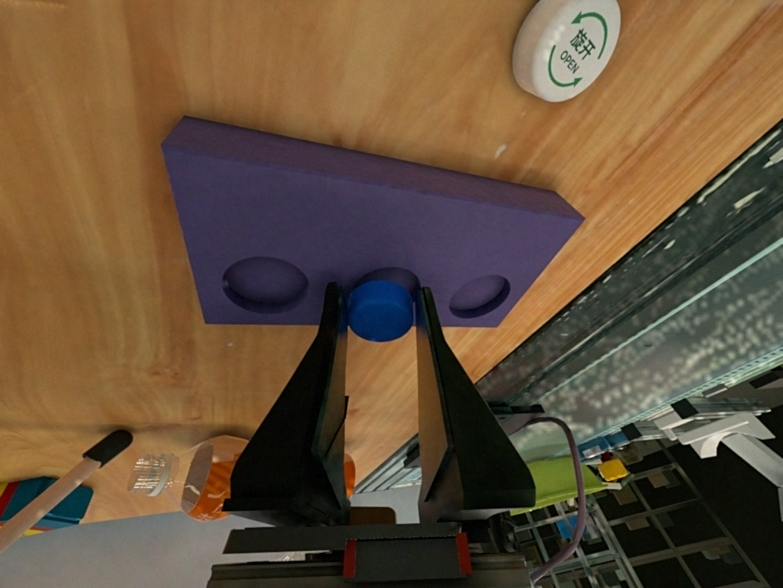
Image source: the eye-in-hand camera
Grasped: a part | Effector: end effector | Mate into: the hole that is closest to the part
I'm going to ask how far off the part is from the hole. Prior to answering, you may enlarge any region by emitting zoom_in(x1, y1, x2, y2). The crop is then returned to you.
zoom_in(270, 210, 430, 370)
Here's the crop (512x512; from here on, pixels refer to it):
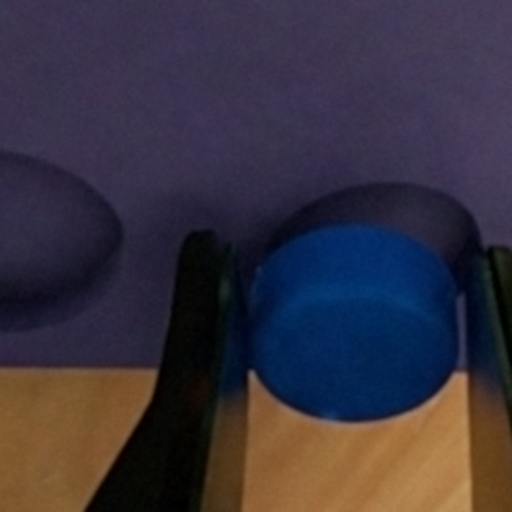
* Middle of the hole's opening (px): (371, 267)
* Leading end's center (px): (354, 301)
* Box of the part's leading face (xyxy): [252, 224, 456, 368]
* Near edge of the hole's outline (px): (353, 185)
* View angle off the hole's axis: 48°
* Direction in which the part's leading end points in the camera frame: [-0.03, -0.69, 0.73]
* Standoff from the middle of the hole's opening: 9.6 mm
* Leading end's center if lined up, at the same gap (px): (383, 313)
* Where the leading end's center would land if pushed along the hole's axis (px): (343, 255)
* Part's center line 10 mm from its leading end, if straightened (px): (366, 354)

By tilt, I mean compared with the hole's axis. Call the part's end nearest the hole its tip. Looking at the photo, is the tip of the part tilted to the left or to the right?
To the right.

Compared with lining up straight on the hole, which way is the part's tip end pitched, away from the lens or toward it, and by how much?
Away from the lens, 5°

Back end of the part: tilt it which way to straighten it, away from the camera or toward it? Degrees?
Away from the camera, 5°

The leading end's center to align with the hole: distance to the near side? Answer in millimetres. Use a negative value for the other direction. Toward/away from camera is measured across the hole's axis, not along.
-4.2

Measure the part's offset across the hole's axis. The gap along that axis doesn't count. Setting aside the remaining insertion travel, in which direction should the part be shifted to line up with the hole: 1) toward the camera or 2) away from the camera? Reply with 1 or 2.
2

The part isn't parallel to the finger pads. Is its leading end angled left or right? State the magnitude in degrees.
0°
